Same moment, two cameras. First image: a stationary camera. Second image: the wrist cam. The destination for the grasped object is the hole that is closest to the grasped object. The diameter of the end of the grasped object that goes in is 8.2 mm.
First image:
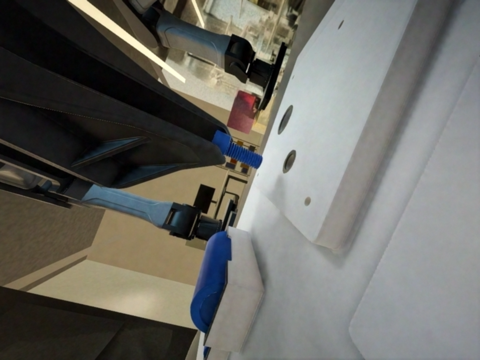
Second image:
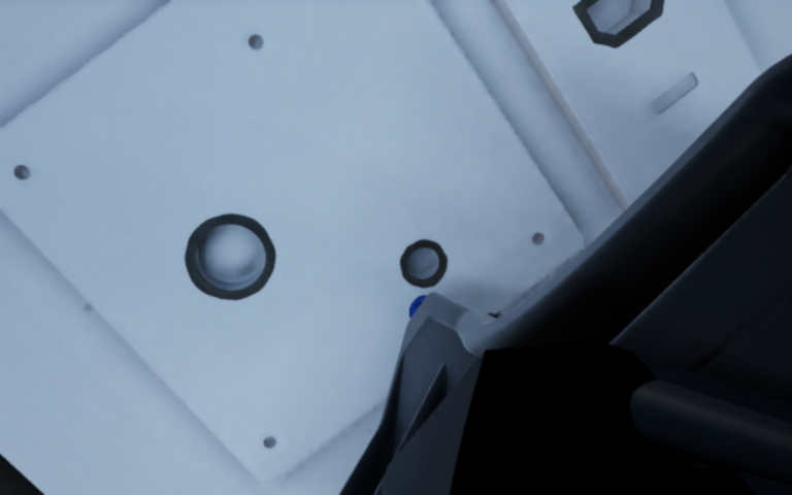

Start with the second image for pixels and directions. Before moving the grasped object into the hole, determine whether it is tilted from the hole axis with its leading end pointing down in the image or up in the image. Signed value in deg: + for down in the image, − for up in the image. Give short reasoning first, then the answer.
Leading end at [424, 311]
10 mm back along its center line: [435, 319]
If it were straight, that would be at [434, 324]
The difference has a component of 5.1 px up in the image
At about 4.11 px/mm, that's 5.1 / 4.11 = 1.2 mm
Its tail end leans asin(1.2 / 10) = 7° that way, so its leading end points down in the image
So: +7
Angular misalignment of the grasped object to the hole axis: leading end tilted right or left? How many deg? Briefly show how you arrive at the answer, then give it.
Leading end at [424, 311]
10 mm back along its center line: [435, 319]
If it were straight, that would be at [434, 324]
The difference has a component of 1.8 px right
At about 4.22 px/mm, that's 1.8 / 4.22 = 0.4 mm
Its tail end leans asin(0.4 / 10) = 2° that way, so its leading end points left
So: left, 2°
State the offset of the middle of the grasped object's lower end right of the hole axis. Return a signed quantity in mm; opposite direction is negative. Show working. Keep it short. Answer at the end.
Leading end at [424, 311], hole at [423, 264]
Gap along the axis ≈ 13.0 mm
Pushed straight in, it lands at [413, 295]
Its miss has a component of 9.8 px left
Scale that way ≈ 3.72 px/mm
Offset = 9.8 / 3.72 = 2.6 mm
So: -2.6
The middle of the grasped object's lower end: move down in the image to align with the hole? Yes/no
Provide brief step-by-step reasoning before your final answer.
Leading end at [424, 311], hole at [423, 264]
Gap along the axis ≈ 13.0 mm
Pushed straight in, it lands at [413, 295]
Its miss has a component of 31.3 px down in the image
Scale that way ≈ 3.67 px/mm
Offset = 31.3 / 3.67 = 8.5 mm
So: no
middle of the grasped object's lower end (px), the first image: [259, 162]
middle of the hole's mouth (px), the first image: [288, 161]
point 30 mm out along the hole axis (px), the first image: [234, 141]
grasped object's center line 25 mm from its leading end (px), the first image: [218, 144]
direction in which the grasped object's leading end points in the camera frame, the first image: [0.90, 0.37, 0.22]
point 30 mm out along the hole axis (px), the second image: [453, 297]
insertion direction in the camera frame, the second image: [-0.18, -0.22, 0.96]
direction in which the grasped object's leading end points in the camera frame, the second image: [-0.22, -0.09, 0.97]
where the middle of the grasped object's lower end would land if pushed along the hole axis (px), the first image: [280, 170]
